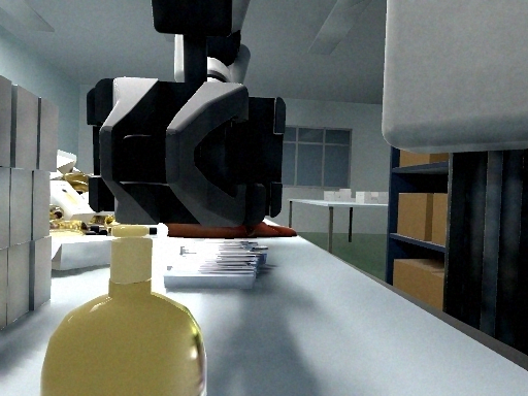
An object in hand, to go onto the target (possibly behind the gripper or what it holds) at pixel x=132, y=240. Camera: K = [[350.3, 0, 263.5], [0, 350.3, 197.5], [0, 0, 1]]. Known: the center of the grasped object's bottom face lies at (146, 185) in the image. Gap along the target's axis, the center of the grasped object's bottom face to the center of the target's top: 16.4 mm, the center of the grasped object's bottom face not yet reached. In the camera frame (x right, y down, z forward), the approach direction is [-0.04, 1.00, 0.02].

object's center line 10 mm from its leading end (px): (147, 152)
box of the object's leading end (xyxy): [120, 183, 171, 186]
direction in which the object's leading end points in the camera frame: [-0.03, 1.00, -0.03]
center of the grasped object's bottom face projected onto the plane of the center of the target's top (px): (144, 238)
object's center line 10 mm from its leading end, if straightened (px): (147, 152)

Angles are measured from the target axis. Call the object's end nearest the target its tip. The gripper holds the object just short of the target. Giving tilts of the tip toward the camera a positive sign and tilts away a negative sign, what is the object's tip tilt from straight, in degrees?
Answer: +2.4°

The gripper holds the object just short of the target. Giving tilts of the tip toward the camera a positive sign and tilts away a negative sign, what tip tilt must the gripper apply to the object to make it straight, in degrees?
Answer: -2.4°
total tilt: 2.4 degrees
